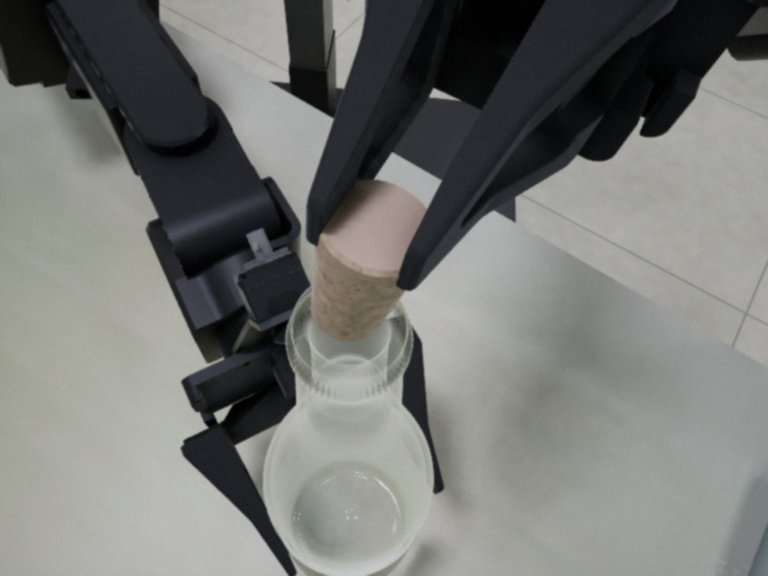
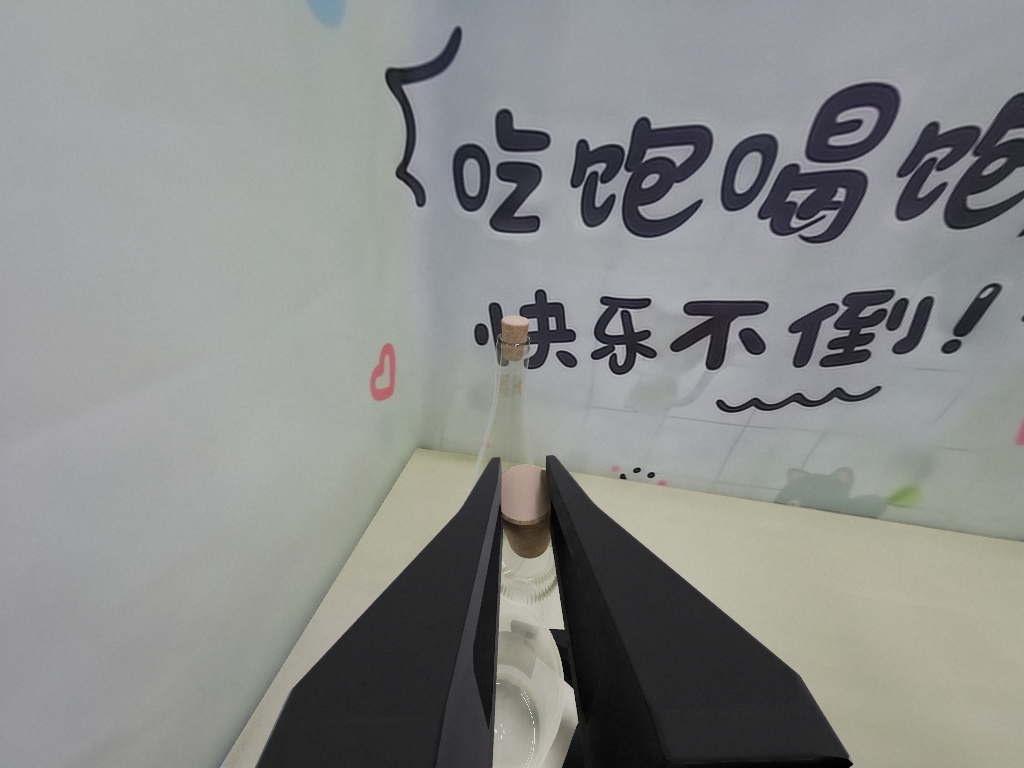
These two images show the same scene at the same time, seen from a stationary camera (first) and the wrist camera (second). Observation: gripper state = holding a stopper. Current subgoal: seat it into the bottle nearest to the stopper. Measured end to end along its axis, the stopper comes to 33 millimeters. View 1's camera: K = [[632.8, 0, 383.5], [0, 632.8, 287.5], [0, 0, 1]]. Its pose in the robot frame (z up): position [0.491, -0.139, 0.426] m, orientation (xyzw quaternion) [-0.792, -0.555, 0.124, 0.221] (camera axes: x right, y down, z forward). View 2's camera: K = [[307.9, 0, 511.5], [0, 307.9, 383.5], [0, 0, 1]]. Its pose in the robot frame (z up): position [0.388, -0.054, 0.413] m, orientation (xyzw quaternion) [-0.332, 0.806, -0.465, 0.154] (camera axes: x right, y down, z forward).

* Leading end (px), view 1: (346, 310)
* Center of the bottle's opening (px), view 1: (349, 321)
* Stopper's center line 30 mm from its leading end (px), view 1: (374, 233)
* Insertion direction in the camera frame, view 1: [-0.05, 0.49, 0.87]
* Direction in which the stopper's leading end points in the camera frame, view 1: [-0.23, 0.52, 0.82]
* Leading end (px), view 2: (529, 537)
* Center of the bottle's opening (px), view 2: (526, 546)
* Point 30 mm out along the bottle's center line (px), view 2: (533, 498)
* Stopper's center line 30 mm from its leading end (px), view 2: (525, 496)
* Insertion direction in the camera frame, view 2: [-0.06, 0.85, 0.52]
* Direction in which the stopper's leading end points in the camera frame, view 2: [0.08, 0.78, 0.62]
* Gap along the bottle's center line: 5.5 mm
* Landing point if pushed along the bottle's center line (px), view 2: (528, 545)
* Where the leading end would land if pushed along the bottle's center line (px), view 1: (346, 321)
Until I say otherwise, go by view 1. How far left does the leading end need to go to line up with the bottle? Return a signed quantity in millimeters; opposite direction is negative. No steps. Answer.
-0.7
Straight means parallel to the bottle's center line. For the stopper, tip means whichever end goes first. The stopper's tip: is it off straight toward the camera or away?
Toward, by 2°.
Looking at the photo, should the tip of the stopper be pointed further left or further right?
It should be pointed further right.
